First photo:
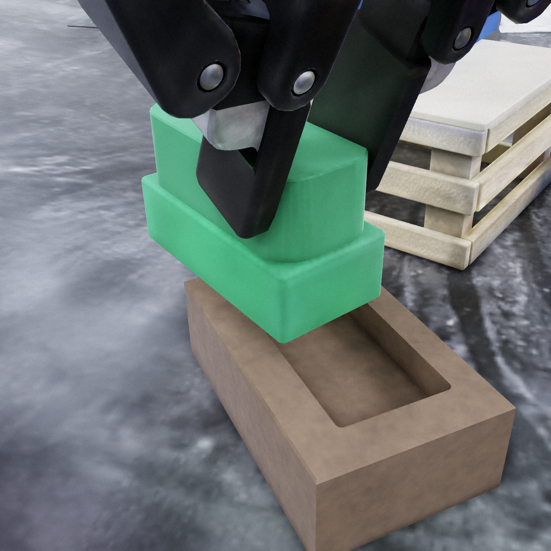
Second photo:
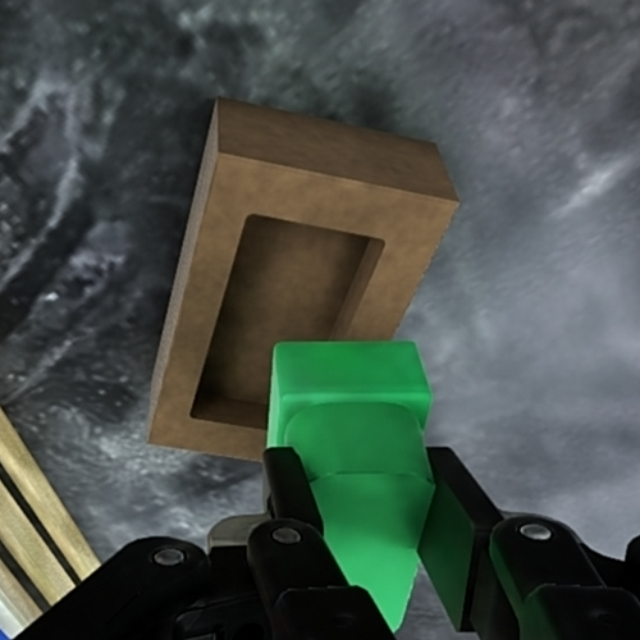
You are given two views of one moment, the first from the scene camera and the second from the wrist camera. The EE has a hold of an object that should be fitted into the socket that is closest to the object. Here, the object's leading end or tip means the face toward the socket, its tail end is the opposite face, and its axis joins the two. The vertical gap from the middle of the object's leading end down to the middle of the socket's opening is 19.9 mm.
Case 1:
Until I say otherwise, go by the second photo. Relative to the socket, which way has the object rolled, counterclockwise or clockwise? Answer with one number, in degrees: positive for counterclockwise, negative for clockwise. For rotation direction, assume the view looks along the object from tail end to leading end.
13
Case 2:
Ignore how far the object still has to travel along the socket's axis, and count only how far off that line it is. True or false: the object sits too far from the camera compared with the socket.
True
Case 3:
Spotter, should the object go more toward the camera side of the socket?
Yes
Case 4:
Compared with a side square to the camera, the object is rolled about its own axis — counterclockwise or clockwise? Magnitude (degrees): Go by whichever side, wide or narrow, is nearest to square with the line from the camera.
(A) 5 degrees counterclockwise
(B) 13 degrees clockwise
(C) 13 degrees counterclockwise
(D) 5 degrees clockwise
B
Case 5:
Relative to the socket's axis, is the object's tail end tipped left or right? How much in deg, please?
Right, 1 degree
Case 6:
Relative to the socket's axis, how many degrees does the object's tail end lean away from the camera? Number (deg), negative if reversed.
-1
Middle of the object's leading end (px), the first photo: x=256, y=263
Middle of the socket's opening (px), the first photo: x=333, y=335
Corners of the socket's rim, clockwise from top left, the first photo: x=235, y=291, x=330, y=266, x=454, y=387, x=338, y=429
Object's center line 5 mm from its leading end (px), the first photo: x=255, y=247
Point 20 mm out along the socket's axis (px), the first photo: x=335, y=273
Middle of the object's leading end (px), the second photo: x=330, y=443
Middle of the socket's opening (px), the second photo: x=278, y=337
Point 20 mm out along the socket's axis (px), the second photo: x=283, y=392
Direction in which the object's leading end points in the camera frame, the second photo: [0.00, -0.71, 0.71]
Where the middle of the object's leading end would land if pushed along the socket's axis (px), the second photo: x=322, y=388
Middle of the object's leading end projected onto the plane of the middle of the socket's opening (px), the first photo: x=259, y=323
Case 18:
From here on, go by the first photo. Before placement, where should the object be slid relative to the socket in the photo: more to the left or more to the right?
It should be slid more to the right.
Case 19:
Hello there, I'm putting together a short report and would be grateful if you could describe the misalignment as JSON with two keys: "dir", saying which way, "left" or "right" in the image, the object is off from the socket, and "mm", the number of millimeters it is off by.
{"dir": "left", "mm": 20.7}
